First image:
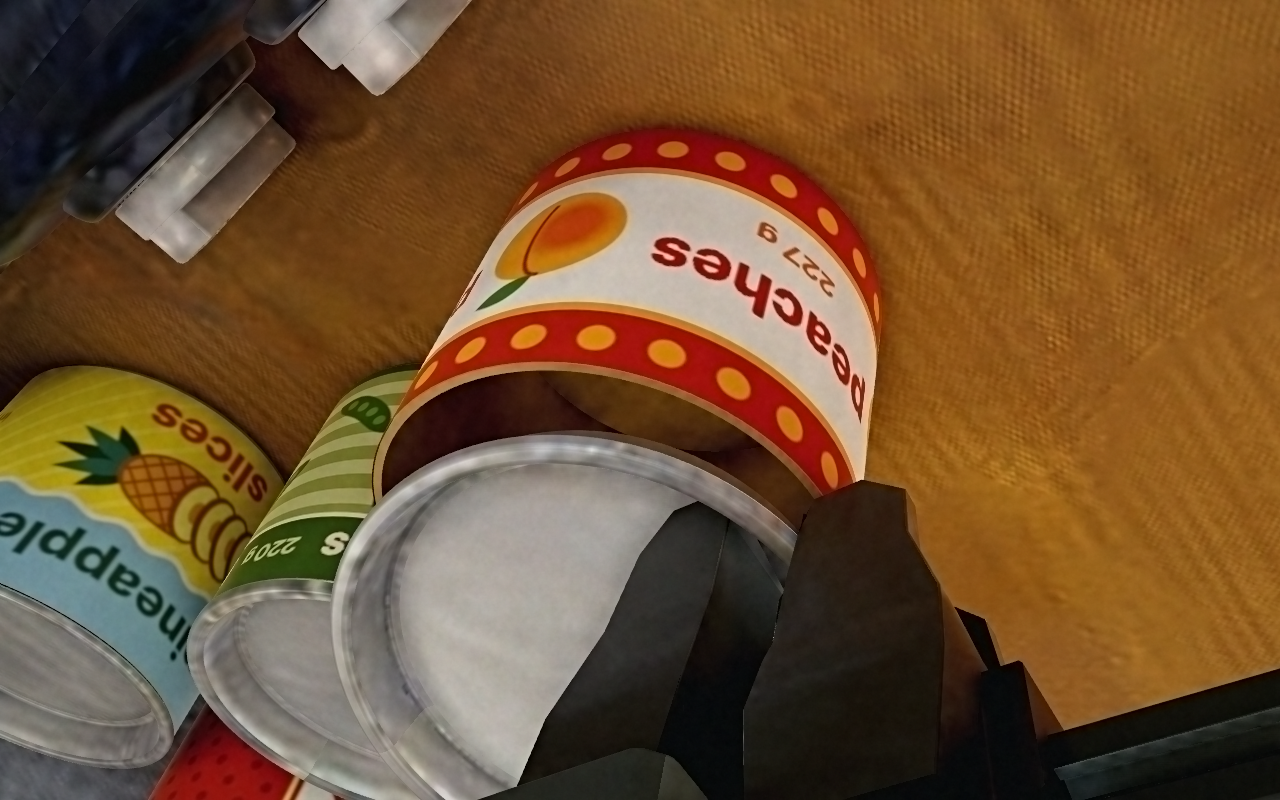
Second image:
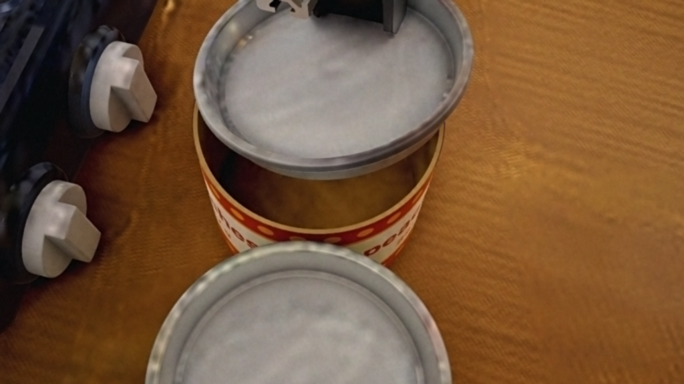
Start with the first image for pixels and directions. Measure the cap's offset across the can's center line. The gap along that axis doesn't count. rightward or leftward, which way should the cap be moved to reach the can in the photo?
leftward

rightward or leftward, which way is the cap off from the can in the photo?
rightward

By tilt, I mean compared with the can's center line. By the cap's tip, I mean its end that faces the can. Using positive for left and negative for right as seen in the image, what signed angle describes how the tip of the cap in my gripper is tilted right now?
-3.6°

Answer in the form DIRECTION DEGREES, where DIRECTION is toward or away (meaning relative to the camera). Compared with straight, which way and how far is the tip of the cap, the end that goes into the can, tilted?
away 15.8
